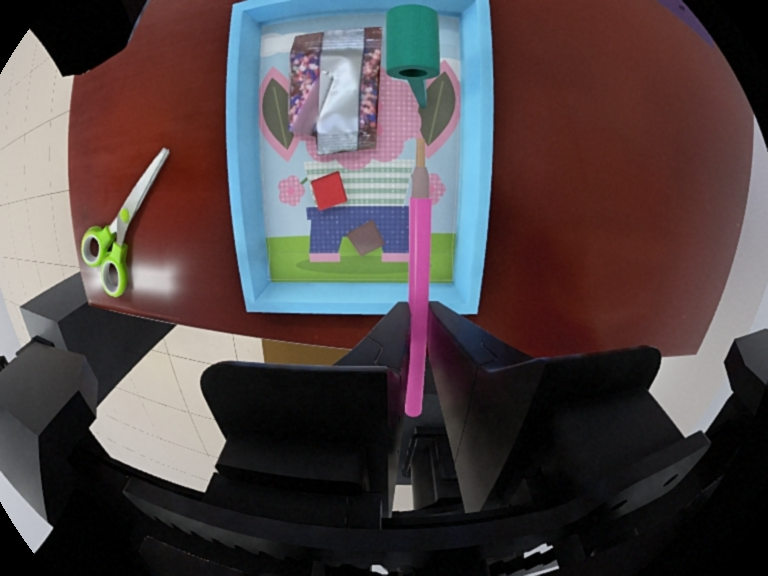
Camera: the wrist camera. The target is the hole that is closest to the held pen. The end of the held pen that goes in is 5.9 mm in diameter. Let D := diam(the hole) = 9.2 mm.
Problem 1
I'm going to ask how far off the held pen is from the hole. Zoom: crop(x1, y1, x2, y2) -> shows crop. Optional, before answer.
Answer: crop(290, 40, 520, 270)
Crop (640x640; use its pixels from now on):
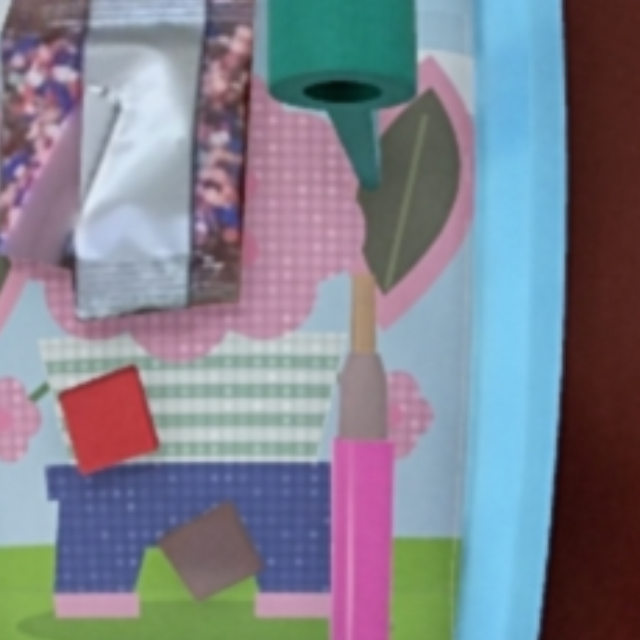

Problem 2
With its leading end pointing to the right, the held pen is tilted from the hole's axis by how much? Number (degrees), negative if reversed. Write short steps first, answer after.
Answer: Leading end at (363, 275)
30 mm back along its center line: (362, 532)
If it were straight, that would be at (358, 531)
The difference has a component of 3.4 px to the right
At about 8.51 px/mm, that's 3.4 / 8.51 = 0.4 mm
Its tail end leans asin(0.4 / 30) = 1° that way, so its leading end points to the left
Answer: -1

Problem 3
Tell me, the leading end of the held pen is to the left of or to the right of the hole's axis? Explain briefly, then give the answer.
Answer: Leading end at (363, 275), hole at (342, 92)
Gap along the axis ≈ 22.9 mm
Pushed straight in, it lands at (362, 86)
Its miss has a component of 19.9 px to the right
Scale that way ≈ 8.84 px/mm
Offset = 19.9 / 8.84 = 2.3 mm
Answer: right

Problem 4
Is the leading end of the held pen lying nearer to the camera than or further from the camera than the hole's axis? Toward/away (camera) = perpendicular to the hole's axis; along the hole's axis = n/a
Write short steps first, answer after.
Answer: Leading end at (363, 275), hole at (342, 92)
Gap along the axis ≈ 22.9 mm
Pushed straight in, it lands at (362, 86)
Its miss has a component of 6.4 px nearer to the camera
Scale that way ≈ 2.48 px/mm
Offset = 6.4 / 2.48 = 2.6 mm
Answer: nearer
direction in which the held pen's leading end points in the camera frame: [-0.01, -0.93, -0.37]
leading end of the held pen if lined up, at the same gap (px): (343, 276)
